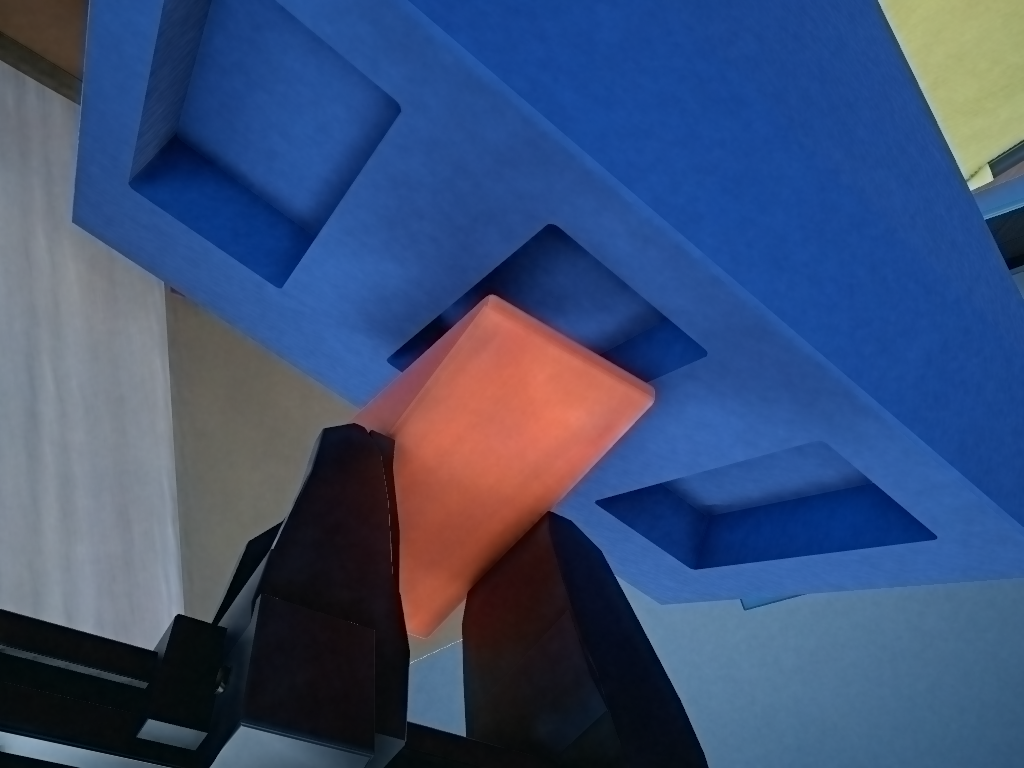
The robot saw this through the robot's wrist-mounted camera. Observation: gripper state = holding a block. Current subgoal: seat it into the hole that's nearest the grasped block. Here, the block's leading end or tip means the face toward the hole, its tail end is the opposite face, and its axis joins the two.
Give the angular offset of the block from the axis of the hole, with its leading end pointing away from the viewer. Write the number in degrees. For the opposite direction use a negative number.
5
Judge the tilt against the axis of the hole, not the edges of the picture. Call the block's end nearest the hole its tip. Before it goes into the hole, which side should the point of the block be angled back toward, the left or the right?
It should be angled back toward the right.
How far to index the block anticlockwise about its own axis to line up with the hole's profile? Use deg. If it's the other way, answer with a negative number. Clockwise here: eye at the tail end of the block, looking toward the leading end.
1
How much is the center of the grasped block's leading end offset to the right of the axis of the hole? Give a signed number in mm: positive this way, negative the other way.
-3.9
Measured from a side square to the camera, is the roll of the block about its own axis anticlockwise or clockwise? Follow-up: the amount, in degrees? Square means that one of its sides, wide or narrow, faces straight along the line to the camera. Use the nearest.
26° clockwise
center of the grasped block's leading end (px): (468, 420)
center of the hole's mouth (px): (524, 357)
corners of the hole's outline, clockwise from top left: (384, 360), (550, 221), (713, 353), (507, 444)
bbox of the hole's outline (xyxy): [384, 221, 713, 444]
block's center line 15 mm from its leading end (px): (451, 504)
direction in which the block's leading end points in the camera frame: [0.14, -0.82, 0.56]
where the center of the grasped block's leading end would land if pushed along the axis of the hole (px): (502, 349)
